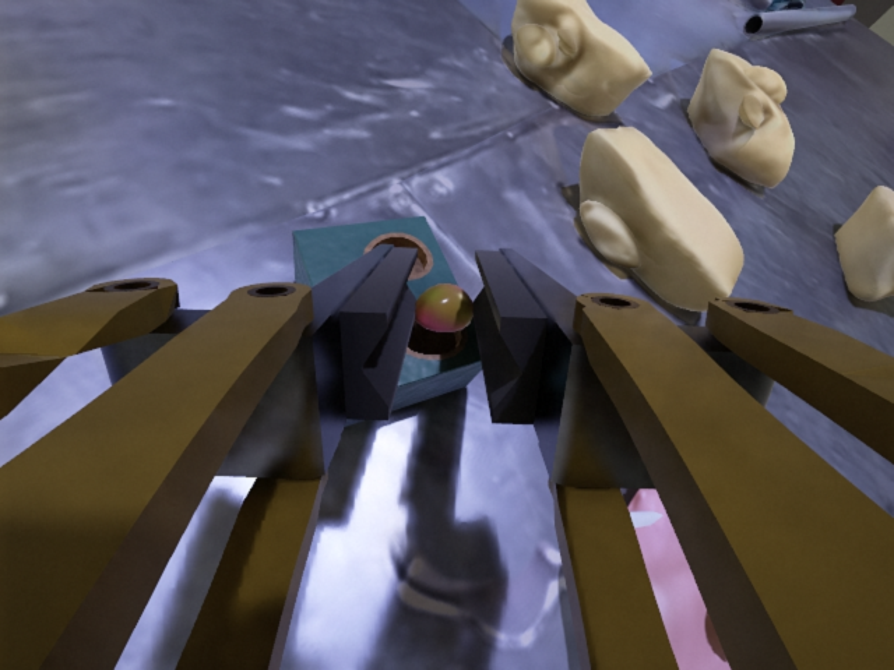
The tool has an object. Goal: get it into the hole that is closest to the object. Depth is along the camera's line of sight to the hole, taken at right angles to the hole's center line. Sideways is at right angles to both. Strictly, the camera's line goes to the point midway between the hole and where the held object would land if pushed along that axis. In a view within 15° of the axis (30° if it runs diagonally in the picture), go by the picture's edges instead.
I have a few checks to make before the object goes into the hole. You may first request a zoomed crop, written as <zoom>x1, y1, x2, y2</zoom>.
<zoom>350, 270, 490, 410</zoom>
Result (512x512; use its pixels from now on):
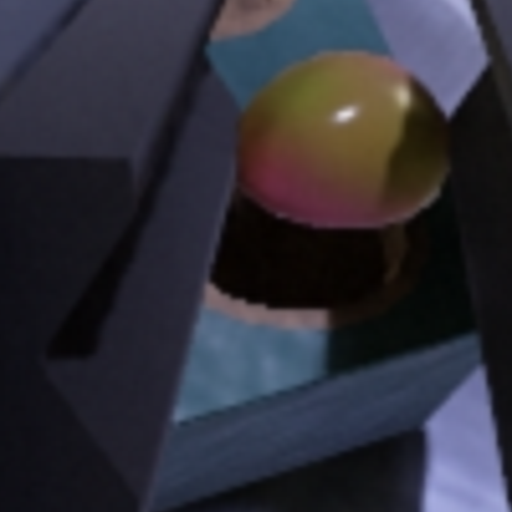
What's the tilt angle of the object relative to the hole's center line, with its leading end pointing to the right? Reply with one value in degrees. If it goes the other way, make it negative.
1
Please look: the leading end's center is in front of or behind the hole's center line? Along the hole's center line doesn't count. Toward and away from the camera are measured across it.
behind
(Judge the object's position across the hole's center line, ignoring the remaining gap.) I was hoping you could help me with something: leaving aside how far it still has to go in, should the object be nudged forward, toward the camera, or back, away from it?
forward
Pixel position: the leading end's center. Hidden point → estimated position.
[334, 160]
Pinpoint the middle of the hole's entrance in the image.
[297, 229]
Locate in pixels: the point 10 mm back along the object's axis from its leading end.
[366, 101]
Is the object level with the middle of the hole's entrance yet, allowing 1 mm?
no
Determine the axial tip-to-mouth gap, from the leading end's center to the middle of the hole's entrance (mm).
9.1 mm
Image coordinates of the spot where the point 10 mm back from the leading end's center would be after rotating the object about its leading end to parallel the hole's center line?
[368, 101]
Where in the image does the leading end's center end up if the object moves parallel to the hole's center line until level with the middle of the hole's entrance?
[308, 207]
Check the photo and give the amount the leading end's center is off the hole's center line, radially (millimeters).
2.8 mm
